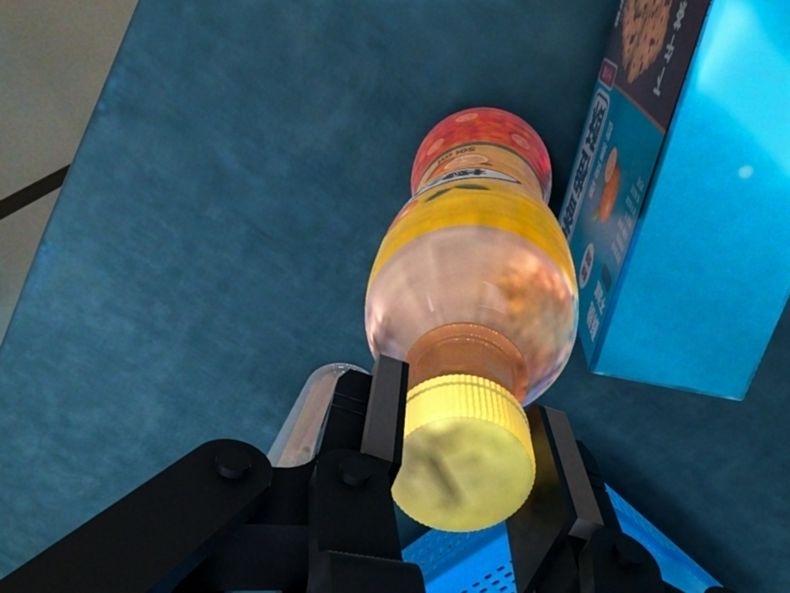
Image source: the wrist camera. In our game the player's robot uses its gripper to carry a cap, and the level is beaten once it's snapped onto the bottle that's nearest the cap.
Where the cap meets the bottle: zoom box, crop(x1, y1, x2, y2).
crop(330, 220, 600, 490)
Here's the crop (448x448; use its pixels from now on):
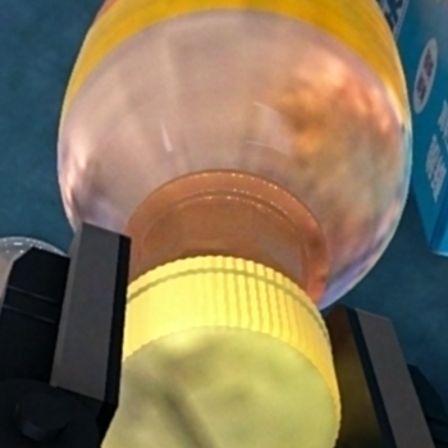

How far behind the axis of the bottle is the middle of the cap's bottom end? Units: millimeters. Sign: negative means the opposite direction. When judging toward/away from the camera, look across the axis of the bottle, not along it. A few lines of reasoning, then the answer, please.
Leading end at [211, 356], bottle at [219, 311]
Gap along the axis ≈ 15.1 mm
Pushed straight on, it lands at [214, 290]
Its miss has a component of 20.4 px toward the viewer
Scale that way ≈ 5.87 px/mm
Offset = 20.4 / 5.87 = 3.5 mm
Answer: -3.5

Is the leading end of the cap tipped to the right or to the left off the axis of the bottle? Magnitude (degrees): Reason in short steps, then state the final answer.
Leading end at [211, 356]
10 mm back along its center line: [215, 406]
If it were straight, that would be at [208, 407]
The difference has a component of 7.0 px to the right
At about 8.31 px/mm, that's 7.0 / 8.31 = 0.8 mm
Its tail end leans asin(0.8 / 10) = 5° that way, so its leading end points to the left
Answer: left, 5°

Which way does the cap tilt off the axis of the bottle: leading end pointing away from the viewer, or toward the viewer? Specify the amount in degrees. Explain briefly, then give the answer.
If it were straight, the cap would be seen about 37° from end-on
It's seen about 36° from end-on
Its tail end leans 37 - 36 = 1° toward the viewer, so its leading end points away from the viewer
Answer: away, 1°

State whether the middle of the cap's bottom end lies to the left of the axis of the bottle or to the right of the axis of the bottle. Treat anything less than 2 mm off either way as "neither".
neither

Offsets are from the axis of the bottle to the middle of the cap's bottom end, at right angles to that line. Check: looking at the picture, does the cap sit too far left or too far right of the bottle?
Too far left
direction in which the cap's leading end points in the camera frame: [0.03, -0.41, 0.91]
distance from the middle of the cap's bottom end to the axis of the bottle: 3.6 mm
